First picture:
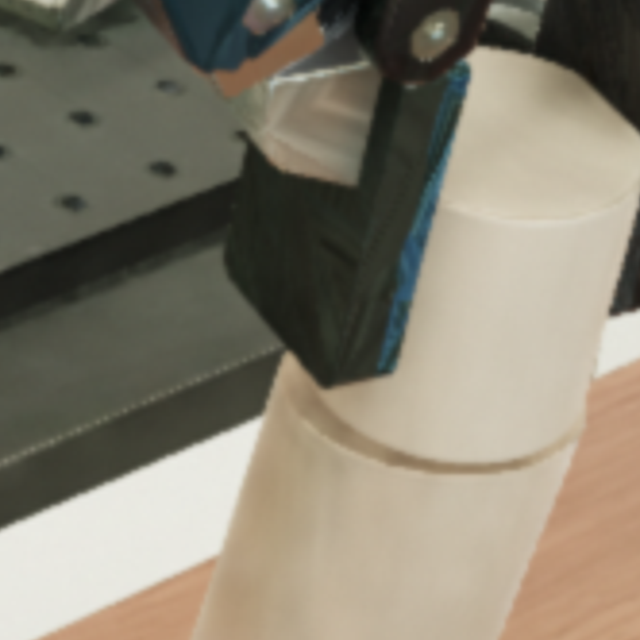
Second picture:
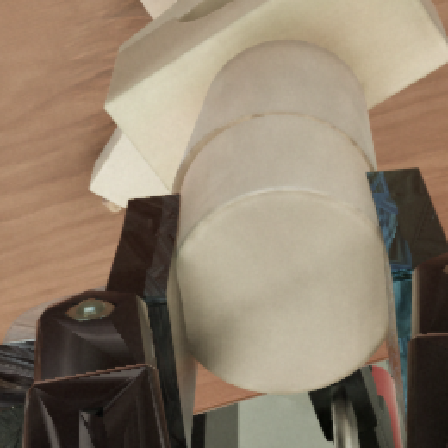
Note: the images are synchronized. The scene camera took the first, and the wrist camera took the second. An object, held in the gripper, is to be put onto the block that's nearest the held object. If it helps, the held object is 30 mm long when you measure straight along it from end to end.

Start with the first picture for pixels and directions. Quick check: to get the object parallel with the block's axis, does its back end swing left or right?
left

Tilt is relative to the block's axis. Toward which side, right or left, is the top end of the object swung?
right

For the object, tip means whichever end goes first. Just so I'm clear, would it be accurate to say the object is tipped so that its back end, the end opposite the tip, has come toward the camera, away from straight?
Yes

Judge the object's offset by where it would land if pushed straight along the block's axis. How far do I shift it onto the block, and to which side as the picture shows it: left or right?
1 mm to the left

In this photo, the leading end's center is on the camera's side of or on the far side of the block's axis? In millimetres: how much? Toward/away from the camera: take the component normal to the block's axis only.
camera's side, 2 mm

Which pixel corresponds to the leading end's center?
(443, 373)

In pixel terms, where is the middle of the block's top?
(433, 385)

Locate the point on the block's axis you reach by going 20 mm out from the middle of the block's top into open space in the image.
(461, 214)

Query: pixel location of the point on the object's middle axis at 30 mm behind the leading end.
(502, 128)

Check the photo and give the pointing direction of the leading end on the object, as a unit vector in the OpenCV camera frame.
[-0.15, 0.76, 0.64]

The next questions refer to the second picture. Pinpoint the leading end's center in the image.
(277, 207)

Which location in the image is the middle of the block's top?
(276, 210)

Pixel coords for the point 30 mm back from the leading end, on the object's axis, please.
(284, 296)

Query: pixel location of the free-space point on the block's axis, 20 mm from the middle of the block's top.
(279, 279)

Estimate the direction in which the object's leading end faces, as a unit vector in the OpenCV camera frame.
[-0.02, -0.33, 0.94]

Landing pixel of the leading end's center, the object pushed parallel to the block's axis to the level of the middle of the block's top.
(277, 199)

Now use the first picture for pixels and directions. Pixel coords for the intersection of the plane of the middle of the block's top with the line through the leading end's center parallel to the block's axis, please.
(439, 395)
